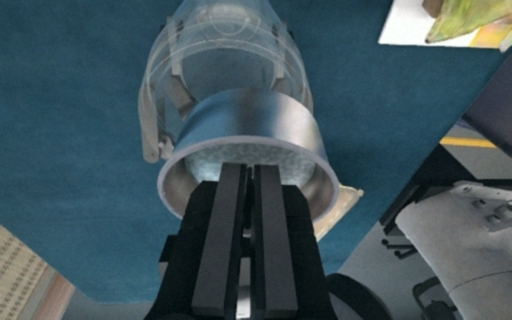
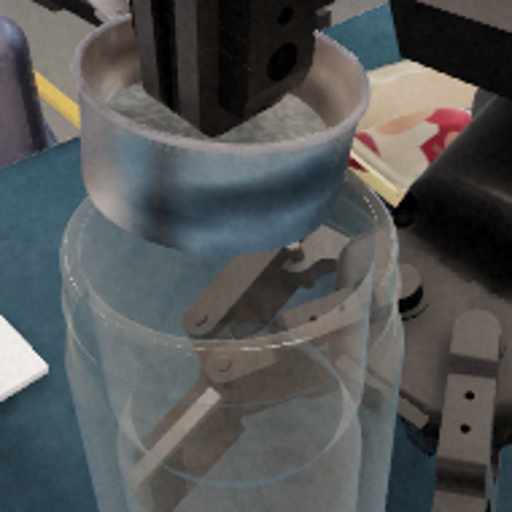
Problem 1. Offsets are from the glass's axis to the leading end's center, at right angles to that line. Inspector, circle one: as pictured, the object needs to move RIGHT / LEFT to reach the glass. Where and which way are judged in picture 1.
Left

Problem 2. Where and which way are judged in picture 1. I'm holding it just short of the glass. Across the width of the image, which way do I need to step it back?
To the left.

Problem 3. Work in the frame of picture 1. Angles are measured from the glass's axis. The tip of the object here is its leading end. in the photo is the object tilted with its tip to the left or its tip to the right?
right

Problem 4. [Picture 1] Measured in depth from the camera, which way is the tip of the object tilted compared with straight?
Toward the camera

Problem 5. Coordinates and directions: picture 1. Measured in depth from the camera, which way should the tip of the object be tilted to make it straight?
Away from the camera

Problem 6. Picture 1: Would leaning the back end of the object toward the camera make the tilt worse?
No

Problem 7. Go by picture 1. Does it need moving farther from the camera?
No.
